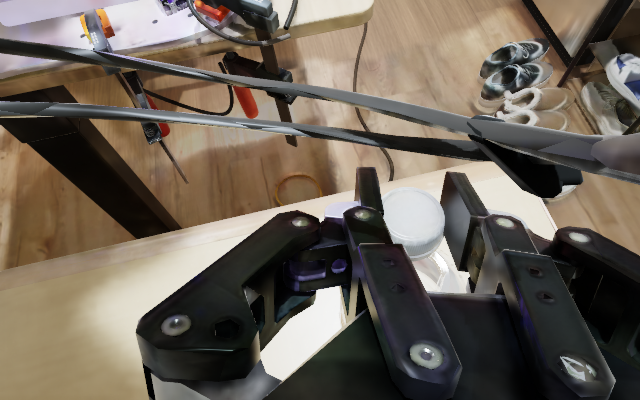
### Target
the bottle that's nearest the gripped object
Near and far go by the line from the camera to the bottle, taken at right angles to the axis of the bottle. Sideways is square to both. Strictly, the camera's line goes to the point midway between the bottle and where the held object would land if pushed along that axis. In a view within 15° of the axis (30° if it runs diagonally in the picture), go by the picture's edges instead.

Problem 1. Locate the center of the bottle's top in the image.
[415, 269]

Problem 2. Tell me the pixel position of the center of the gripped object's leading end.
[404, 228]

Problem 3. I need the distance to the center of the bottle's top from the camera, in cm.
18.1 cm

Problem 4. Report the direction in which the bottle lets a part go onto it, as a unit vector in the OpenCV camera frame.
[0.07, 0.46, 0.89]

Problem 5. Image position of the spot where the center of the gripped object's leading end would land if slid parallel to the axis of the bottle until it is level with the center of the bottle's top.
[401, 241]

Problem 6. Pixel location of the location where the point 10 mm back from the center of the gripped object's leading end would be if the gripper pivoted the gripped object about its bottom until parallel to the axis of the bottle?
[407, 218]

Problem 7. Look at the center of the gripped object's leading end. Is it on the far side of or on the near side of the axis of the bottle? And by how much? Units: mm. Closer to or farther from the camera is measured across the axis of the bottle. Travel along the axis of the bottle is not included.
10 mm to the far side

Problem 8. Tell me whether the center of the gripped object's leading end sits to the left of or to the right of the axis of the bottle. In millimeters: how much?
9 mm left

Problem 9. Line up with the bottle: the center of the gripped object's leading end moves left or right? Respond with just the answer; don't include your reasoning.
Right

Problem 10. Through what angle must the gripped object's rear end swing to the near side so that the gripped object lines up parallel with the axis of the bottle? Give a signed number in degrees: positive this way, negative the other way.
8

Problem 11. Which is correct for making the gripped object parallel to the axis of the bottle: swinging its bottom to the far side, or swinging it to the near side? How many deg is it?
8° to the far side
